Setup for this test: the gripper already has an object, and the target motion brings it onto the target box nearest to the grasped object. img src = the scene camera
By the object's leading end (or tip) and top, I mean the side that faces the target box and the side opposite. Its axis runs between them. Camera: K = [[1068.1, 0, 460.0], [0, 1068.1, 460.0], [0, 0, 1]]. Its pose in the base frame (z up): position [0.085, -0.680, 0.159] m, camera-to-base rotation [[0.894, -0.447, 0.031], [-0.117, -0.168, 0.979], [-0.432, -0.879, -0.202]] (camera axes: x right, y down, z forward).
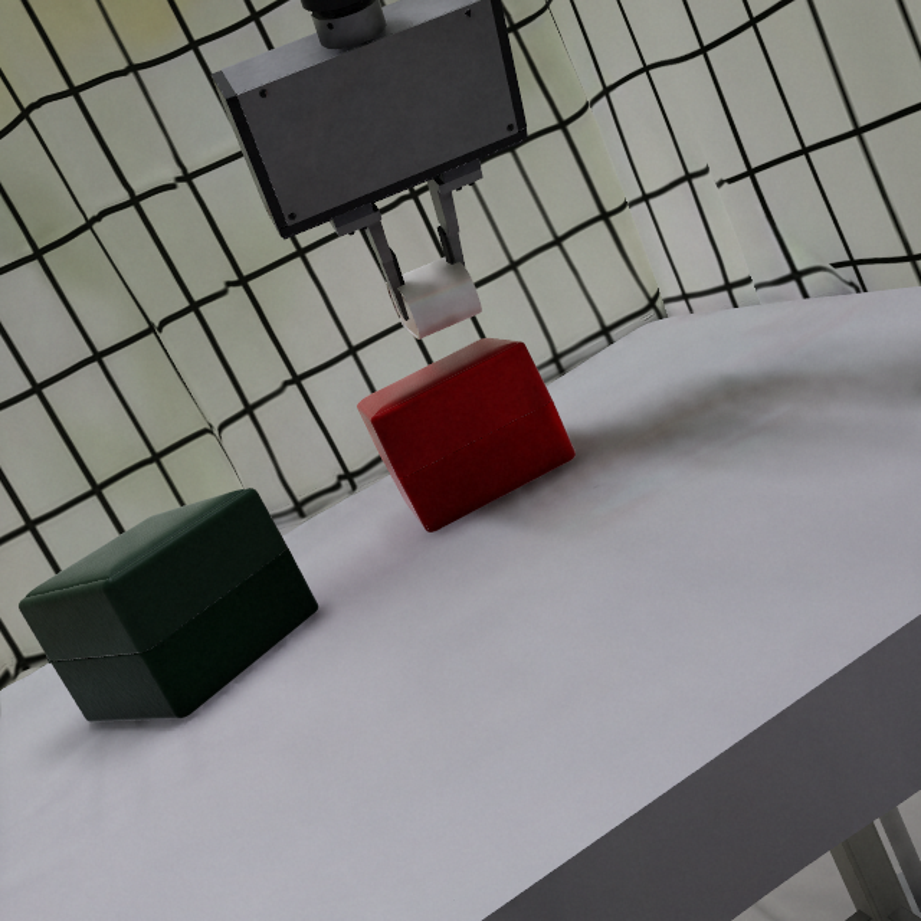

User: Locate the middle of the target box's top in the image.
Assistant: [432, 370]
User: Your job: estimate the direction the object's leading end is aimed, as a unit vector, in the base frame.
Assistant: [-0.07, 0.16, -0.98]
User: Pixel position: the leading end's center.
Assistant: [442, 322]
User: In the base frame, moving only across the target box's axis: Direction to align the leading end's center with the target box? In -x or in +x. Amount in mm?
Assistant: -x, 19.9 mm
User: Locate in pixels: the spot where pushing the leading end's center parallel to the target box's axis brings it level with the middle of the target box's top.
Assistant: [457, 354]
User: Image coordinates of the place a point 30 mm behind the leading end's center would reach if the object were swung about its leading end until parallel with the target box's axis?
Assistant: [421, 279]
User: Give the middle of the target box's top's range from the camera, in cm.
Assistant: 67.4 cm
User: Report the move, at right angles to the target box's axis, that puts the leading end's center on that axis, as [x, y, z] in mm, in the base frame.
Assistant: [-19.9, -16.4, 0.0]
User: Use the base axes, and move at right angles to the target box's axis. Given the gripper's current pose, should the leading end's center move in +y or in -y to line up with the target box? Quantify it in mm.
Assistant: Can't tell exactly from this view: probably between 21.0 mm -y and 9.0 mm +y. I'd look again from closer, or from another side.
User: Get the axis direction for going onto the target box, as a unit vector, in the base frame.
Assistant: [0.00, 0.00, -1.00]
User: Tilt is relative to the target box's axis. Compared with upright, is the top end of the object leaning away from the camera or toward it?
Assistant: toward
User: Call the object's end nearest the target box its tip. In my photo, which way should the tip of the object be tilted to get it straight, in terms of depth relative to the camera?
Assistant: Toward the camera
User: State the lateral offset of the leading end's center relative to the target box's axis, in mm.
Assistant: 25.8 mm
